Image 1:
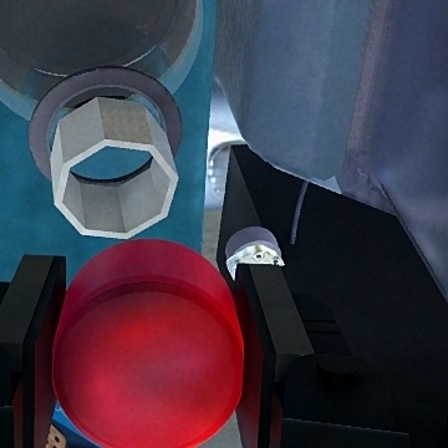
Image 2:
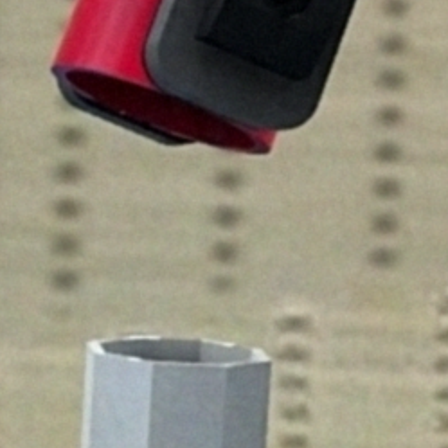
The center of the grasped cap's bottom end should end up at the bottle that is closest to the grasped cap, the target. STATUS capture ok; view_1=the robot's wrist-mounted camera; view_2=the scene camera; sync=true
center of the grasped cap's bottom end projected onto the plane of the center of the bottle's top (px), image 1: (126, 211)
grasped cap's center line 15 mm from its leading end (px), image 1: (148, 361)
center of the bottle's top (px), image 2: (178, 351)

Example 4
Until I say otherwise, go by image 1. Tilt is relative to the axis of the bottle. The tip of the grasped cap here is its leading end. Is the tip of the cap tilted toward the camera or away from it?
away

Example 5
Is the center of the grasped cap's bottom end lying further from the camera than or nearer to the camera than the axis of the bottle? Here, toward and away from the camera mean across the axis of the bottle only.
further

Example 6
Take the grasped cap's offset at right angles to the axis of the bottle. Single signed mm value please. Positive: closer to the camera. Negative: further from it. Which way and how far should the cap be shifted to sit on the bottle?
5.5
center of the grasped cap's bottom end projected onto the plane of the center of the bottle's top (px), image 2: (145, 353)
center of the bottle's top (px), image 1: (116, 191)
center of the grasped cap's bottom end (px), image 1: (148, 322)
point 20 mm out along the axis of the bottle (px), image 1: (128, 257)
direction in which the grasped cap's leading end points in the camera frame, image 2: [-0.35, 0.93, -0.12]

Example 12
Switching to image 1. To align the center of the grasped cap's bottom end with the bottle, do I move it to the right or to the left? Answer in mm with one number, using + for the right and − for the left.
-1.2

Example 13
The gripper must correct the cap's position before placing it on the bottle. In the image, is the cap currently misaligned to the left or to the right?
To the right
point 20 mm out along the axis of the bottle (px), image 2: (188, 196)
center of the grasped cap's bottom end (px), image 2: (160, 110)
